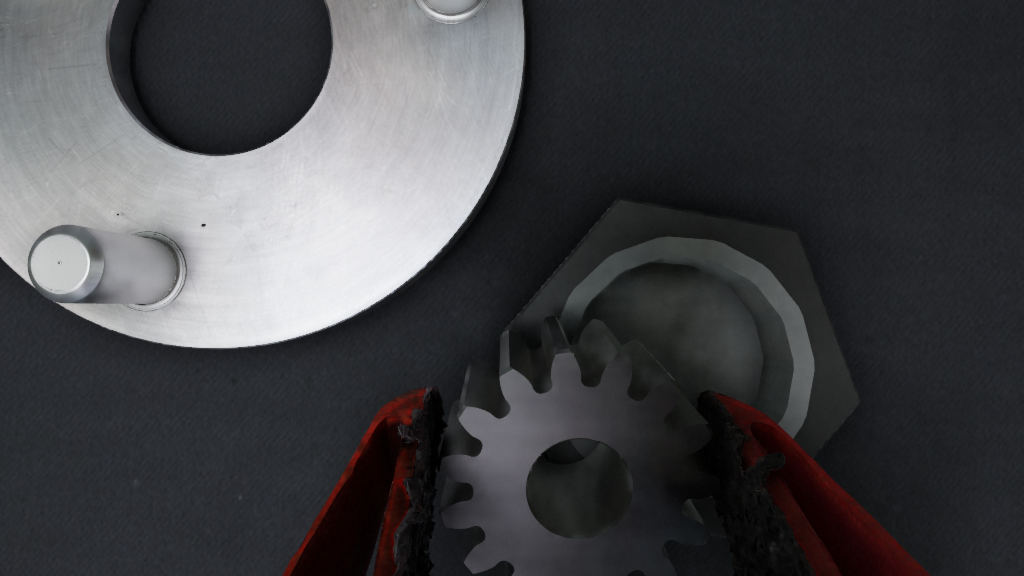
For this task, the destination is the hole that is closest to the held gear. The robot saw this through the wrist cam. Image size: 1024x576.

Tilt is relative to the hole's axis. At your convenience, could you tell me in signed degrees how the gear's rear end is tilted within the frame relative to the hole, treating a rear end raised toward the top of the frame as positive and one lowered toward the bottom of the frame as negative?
-10.2°
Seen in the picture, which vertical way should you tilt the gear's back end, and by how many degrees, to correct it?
Up, 10.2°
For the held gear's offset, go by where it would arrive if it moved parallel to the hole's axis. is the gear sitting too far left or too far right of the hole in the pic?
too far left
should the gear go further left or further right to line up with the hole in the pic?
further right
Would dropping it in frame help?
No
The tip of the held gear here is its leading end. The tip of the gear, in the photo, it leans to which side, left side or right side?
left
